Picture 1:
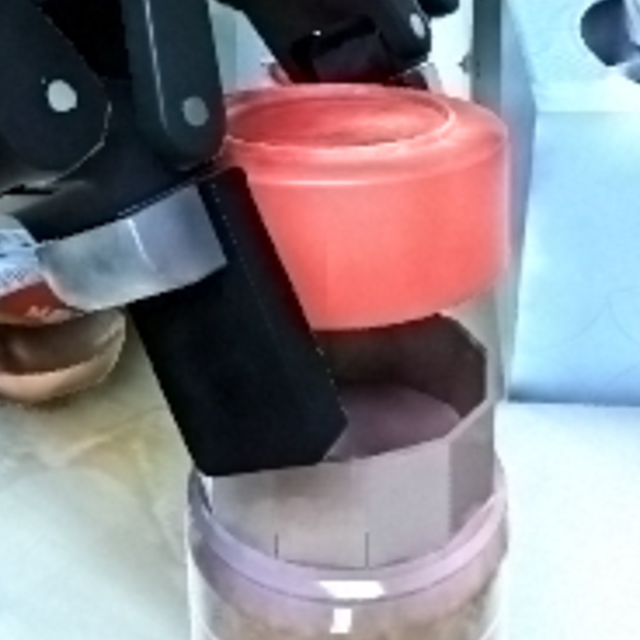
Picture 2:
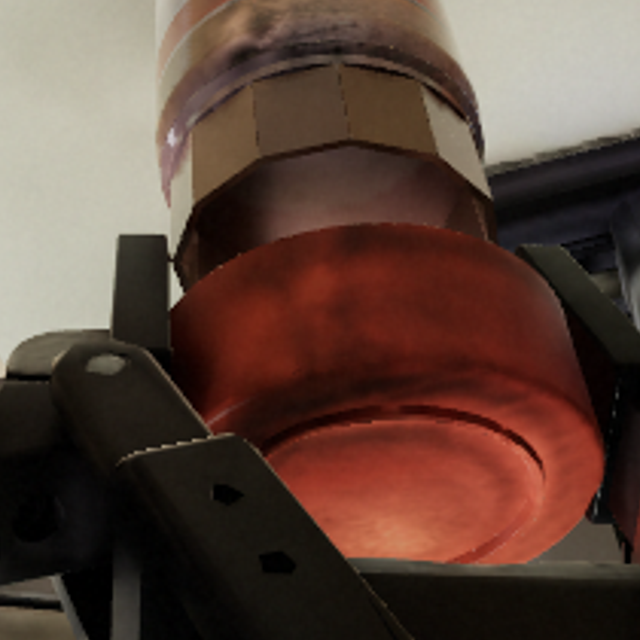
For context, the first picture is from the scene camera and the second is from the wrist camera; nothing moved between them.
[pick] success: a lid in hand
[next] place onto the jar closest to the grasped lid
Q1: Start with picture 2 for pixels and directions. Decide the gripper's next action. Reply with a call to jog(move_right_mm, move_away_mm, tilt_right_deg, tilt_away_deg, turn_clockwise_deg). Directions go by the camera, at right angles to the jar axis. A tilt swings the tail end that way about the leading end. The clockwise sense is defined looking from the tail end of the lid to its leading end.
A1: jog(-0.3, 2.4, -1, 0, 0)
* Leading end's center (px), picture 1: (329, 243)
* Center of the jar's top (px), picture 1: (345, 365)
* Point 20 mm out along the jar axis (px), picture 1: (343, 250)
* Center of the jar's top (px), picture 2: (335, 260)
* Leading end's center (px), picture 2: (354, 365)
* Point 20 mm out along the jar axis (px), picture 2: (353, 371)
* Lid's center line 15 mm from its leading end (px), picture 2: (372, 465)
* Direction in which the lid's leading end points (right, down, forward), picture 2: [-0.01, -0.64, 0.77]
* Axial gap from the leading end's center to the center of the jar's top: 21 mm
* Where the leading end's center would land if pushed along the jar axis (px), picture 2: (335, 249)
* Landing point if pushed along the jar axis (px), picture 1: (331, 362)
